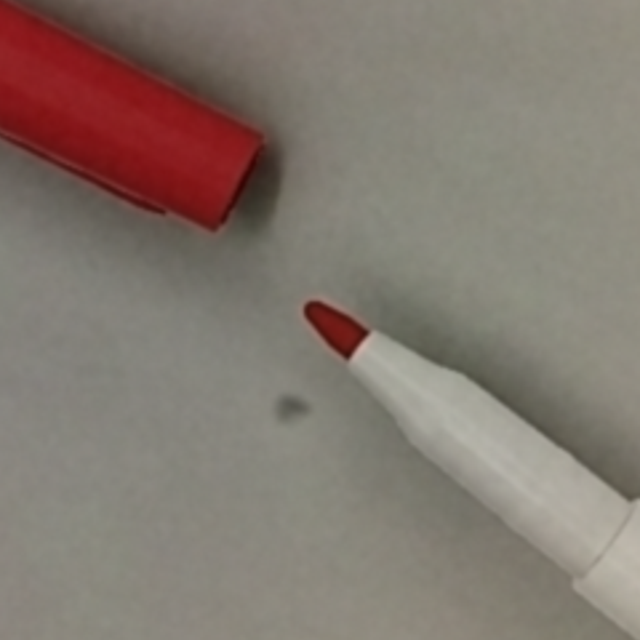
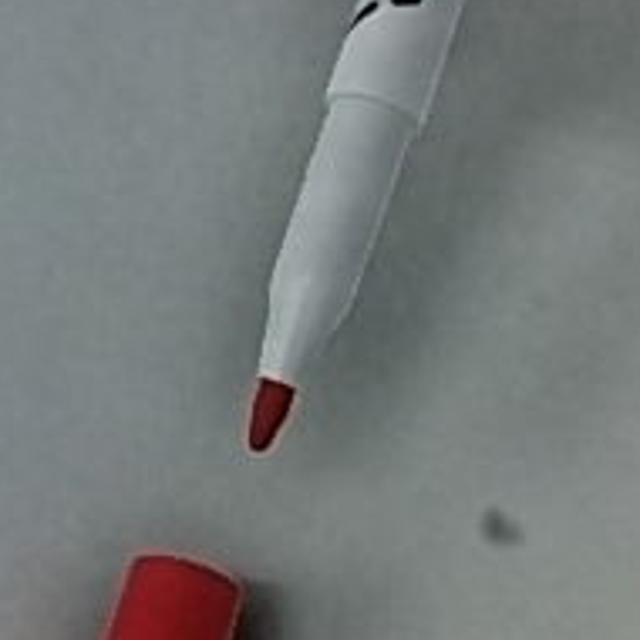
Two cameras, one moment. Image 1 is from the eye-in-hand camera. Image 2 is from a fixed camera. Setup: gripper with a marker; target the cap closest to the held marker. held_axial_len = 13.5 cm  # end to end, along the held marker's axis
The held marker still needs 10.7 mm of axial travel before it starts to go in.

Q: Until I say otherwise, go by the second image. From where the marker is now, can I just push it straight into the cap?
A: Not yet. Tilt the marker's tail end 3° left and 14° to the far side, pivoting on its leading end. Shift the marker 2.8 mm left and 8.0 mm to the far side. Then guide it straight in.
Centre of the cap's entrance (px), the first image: (241, 184)
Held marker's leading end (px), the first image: (305, 304)
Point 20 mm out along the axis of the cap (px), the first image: (425, 276)
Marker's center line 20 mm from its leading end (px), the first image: (473, 437)
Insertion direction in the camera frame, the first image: [-0.89, -0.45, -0.03]
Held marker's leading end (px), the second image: (255, 452)
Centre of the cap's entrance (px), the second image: (187, 576)
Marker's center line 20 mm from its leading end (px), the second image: (323, 254)
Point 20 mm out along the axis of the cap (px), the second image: (244, 387)
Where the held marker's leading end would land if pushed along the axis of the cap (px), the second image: (223, 561)
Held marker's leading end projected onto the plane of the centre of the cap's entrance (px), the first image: (204, 253)
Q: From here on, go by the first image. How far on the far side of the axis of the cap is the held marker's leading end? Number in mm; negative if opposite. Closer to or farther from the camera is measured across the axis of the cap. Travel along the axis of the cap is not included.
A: -4.1
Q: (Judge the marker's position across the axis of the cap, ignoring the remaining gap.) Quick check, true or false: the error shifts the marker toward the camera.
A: True
